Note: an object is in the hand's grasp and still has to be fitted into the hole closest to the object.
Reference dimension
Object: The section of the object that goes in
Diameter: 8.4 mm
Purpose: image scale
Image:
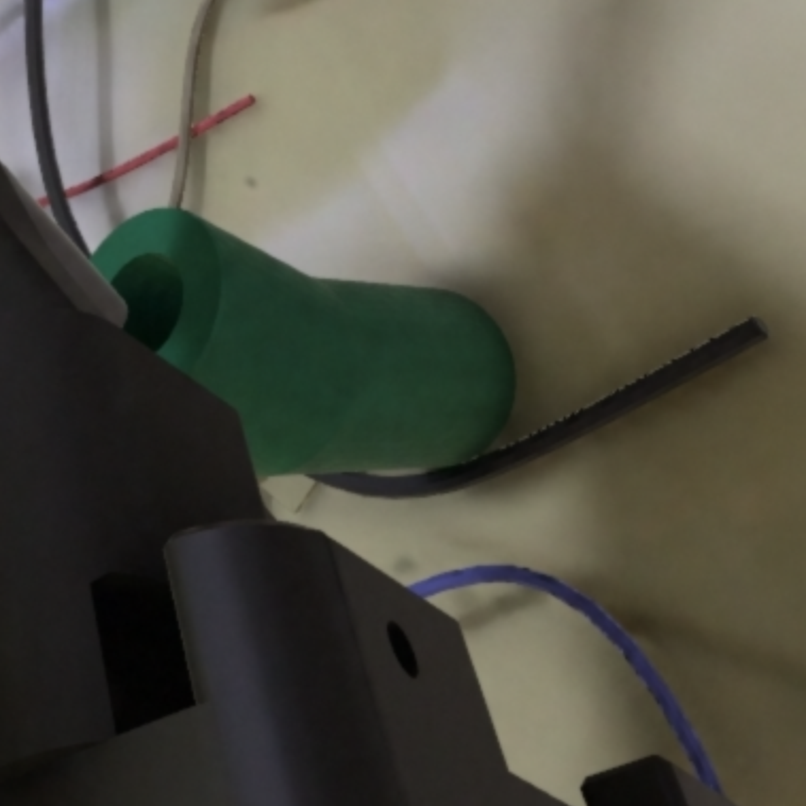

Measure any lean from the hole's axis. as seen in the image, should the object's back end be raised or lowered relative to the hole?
it should be lowered.
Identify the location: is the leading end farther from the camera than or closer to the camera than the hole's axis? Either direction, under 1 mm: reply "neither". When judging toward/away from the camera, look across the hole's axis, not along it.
Closer
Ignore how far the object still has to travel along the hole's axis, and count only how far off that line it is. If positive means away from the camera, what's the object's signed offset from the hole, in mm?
-4 mm
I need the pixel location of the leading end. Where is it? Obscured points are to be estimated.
[108, 321]
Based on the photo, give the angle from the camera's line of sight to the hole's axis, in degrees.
48.8
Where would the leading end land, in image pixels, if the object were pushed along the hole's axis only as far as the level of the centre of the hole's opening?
[151, 341]
